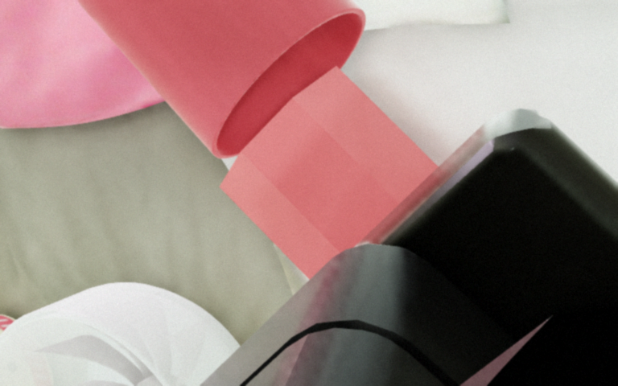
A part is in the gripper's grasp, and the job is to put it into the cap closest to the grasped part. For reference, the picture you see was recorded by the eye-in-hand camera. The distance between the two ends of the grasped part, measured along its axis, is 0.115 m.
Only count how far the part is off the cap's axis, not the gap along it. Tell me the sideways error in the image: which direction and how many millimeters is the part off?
Left, 5.6 mm

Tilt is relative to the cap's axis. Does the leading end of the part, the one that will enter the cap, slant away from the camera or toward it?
toward

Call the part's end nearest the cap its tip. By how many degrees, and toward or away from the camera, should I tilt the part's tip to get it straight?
4 degrees, away from the camera.
